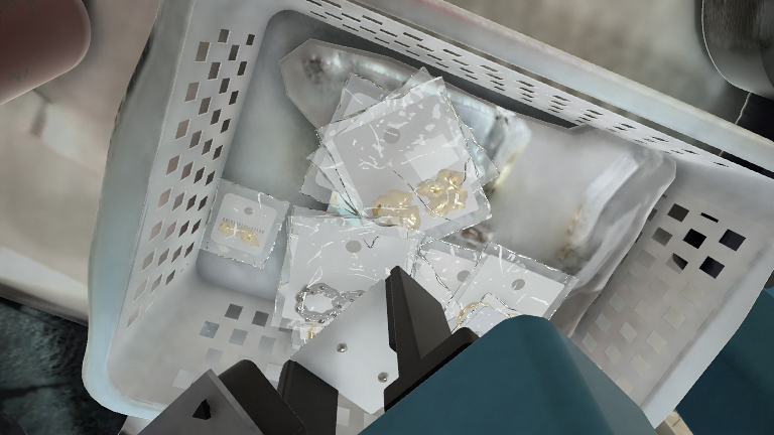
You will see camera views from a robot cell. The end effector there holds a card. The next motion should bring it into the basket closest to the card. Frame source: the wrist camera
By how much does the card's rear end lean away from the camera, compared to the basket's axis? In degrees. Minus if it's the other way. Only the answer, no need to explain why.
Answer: 0.4
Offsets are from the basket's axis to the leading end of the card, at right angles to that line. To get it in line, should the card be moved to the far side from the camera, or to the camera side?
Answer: To the camera side, 9.1 mm.
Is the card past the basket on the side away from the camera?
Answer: Yes
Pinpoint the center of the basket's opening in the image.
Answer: x=442, y=295
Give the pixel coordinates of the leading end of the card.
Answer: x=375, y=350
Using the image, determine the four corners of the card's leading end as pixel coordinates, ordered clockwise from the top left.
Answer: x=289, y=356, x=381, y=278, x=460, y=344, x=371, y=413
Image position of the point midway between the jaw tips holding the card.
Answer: x=360, y=335
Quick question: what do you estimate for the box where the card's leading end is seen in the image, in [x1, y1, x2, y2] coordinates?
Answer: [289, 278, 460, 413]
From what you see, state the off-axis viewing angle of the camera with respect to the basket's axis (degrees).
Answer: 35.9
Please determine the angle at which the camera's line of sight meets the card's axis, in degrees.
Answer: 40.4
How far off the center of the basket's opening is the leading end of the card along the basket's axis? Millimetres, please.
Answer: 14.3 mm
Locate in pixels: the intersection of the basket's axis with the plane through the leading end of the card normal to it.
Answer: x=448, y=317
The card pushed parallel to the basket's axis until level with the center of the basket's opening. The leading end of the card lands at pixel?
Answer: x=373, y=327
